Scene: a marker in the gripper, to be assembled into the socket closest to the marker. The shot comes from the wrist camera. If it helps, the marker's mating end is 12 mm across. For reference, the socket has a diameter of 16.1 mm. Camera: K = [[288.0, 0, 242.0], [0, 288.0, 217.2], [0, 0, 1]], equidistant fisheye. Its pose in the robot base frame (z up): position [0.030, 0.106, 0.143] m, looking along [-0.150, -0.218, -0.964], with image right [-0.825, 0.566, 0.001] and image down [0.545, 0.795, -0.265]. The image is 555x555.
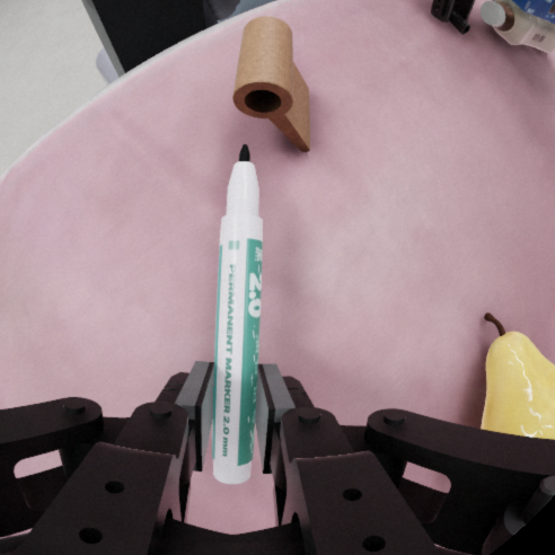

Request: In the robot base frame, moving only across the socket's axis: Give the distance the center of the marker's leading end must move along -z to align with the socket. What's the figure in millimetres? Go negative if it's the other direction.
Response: -2.3
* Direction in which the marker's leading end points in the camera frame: [0.04, -0.96, 0.26]
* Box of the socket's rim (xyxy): [244, 89, 281, 112]
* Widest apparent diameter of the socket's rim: 37 px
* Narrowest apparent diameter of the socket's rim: 22 px
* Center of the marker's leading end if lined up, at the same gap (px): (259, 144)

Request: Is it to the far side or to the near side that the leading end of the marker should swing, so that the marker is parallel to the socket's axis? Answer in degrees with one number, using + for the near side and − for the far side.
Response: 0

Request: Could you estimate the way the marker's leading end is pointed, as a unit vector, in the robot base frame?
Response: [-0.60, -0.80, 0.00]
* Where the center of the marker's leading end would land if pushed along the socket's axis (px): (249, 103)

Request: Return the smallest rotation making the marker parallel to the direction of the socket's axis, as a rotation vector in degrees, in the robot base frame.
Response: [0, 0, -3]
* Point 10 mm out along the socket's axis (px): (261, 120)

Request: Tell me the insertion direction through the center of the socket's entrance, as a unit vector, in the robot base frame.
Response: [-0.64, -0.77, 0.00]
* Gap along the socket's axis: 21.8 mm
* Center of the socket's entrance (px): (262, 101)

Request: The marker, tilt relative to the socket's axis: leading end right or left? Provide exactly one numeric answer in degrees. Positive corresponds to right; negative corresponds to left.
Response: -3

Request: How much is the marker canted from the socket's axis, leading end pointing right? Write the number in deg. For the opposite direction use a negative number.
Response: -3
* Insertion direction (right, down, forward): [0.09, -0.96, 0.26]

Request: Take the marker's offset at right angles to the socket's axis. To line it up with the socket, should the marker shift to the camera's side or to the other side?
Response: the camera's side

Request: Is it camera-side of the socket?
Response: No.
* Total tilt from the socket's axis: 3 degrees
